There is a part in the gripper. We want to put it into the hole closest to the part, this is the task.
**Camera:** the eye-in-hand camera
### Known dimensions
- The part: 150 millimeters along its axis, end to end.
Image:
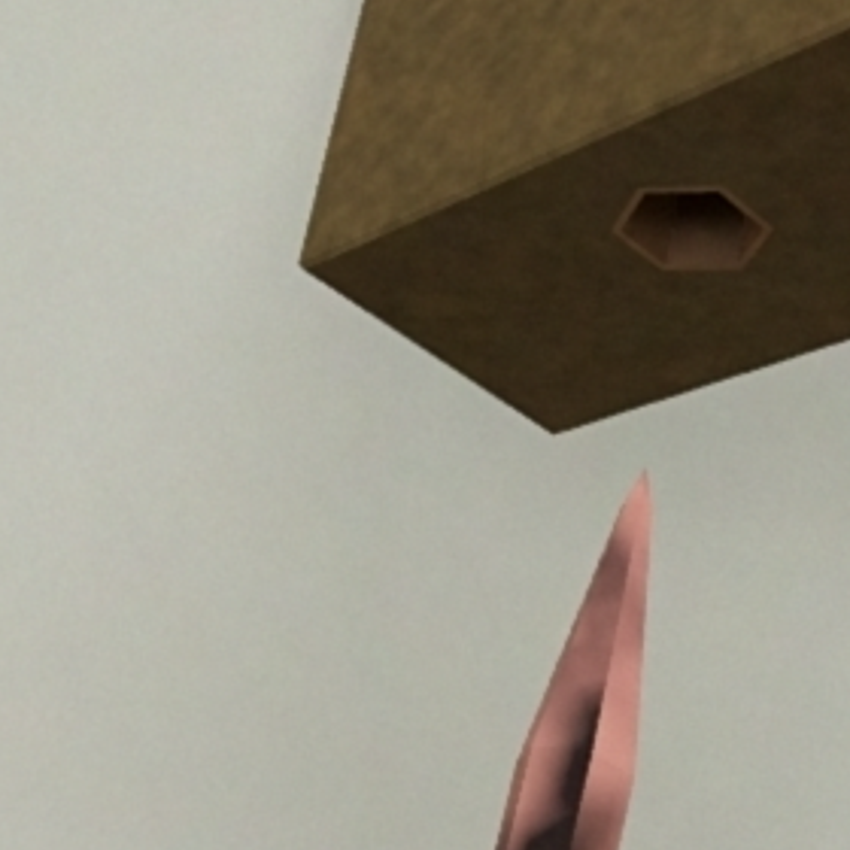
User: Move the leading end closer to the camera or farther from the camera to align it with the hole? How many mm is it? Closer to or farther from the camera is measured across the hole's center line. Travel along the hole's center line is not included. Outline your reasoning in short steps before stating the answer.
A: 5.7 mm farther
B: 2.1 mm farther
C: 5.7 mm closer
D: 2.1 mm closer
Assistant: Leading end at [646, 466], hole at [691, 229]
Gap along the axis ≈ 18.7 mm
Pushed straight in, it lands at [690, 210]
Its miss has a component of 19.2 px closer to the camera
Scale that way ≈ 8.96 px/mm
Offset = 19.2 / 8.96 = 2.1 mm
=> B
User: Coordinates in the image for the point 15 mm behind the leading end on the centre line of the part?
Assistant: [593, 690]
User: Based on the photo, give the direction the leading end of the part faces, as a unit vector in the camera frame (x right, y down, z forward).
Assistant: [0.23, -0.91, 0.35]
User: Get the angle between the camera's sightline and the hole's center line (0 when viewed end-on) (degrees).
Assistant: 56 degrees
